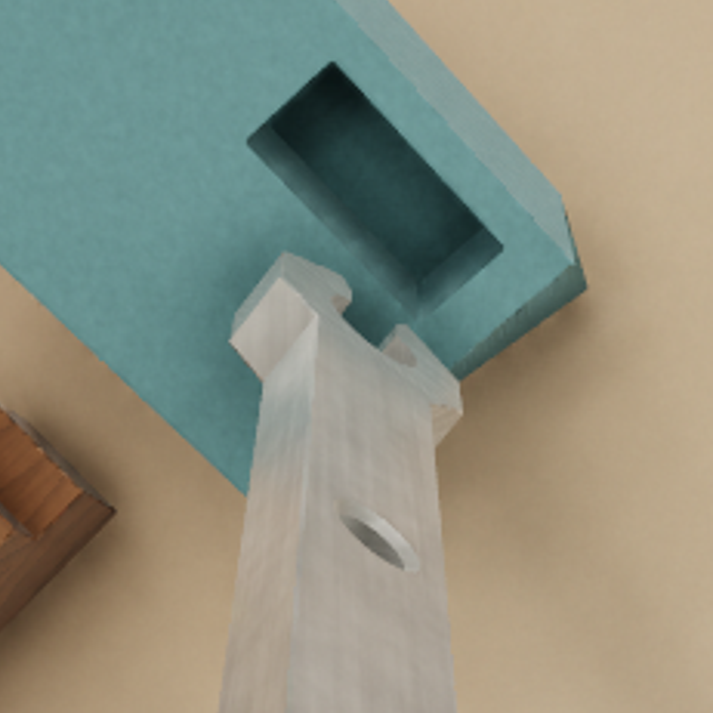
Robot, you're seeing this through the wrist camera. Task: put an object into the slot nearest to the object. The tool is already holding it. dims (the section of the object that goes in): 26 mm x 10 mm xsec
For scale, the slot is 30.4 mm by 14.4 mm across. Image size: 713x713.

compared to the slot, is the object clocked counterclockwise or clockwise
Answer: counterclockwise

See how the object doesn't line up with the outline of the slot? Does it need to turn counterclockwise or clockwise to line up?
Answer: clockwise

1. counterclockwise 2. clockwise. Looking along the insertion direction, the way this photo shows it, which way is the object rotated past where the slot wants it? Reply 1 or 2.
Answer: 1

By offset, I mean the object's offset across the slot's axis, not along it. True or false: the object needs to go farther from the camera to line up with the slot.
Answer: False

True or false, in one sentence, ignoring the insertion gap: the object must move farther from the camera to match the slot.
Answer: False, it must not move farther from the camera.

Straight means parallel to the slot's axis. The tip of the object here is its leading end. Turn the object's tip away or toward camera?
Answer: toward

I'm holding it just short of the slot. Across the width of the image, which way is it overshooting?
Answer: To the left.

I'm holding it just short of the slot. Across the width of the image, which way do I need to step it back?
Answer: To the right.
